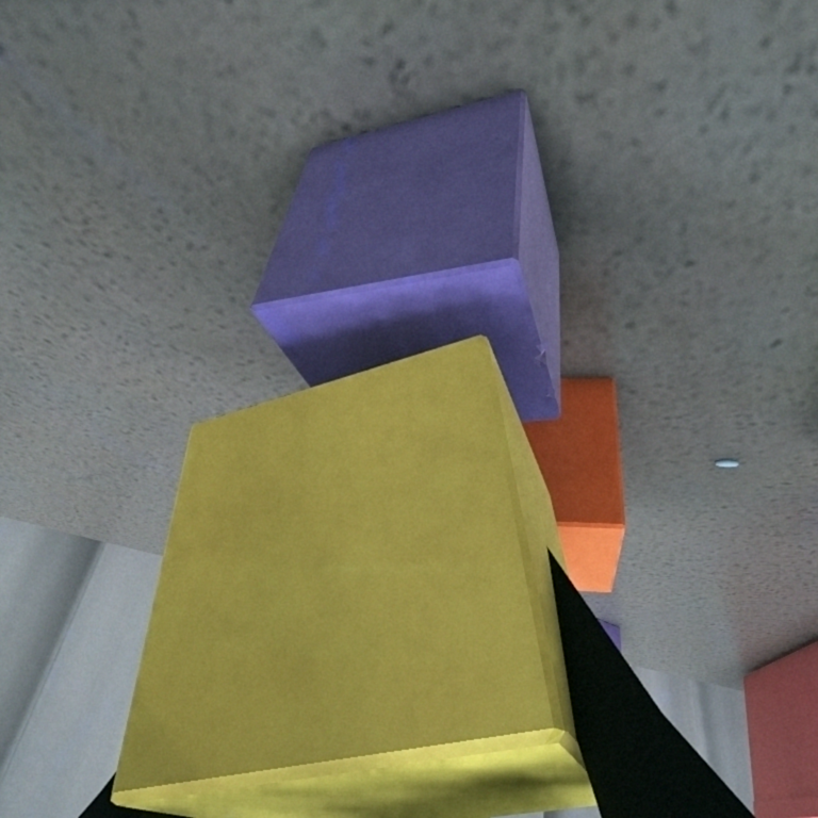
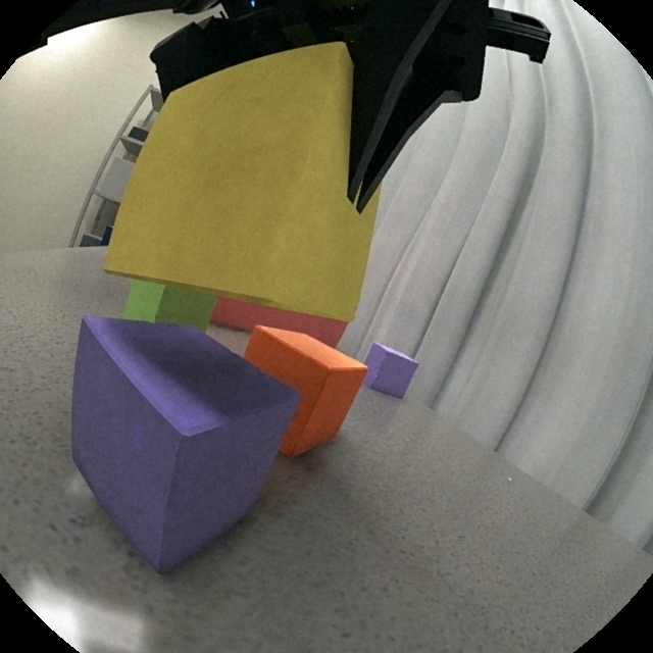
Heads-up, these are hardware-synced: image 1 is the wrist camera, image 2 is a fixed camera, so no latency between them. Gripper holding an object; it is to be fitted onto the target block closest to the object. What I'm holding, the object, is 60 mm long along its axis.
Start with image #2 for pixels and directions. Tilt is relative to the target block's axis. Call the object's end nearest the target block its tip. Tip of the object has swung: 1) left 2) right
2
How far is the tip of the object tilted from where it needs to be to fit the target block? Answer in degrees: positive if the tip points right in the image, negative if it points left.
+9.7°
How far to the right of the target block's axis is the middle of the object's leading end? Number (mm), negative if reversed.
6.2
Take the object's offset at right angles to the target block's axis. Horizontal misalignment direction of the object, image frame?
right
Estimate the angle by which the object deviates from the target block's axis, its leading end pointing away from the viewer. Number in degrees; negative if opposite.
-7.1
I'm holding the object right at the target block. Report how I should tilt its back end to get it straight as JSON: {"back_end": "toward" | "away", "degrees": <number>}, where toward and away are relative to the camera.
{"back_end": "toward", "degrees": 7.1}
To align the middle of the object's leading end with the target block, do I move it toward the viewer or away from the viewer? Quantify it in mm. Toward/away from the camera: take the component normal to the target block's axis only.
Toward, 0.2 mm
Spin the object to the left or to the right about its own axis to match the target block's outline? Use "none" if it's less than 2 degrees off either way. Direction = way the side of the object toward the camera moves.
none
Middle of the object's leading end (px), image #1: [388, 461]
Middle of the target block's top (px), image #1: [414, 368]
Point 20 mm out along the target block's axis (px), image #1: [401, 447]
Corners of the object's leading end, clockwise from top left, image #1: [188, 422], [484, 329], [549, 492], [325, 546]
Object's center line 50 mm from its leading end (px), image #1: [399, 729]
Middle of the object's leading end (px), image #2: [233, 298]
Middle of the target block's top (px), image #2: [190, 357]
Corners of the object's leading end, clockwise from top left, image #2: [101, 272], [222, 295], [355, 323], [267, 306]
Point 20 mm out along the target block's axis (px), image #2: [212, 291]
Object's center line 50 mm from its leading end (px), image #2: [276, 141]
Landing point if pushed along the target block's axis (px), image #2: [210, 364]
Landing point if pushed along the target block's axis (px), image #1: [401, 382]
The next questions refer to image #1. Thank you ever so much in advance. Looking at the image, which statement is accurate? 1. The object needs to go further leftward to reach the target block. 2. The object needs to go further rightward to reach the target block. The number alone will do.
2
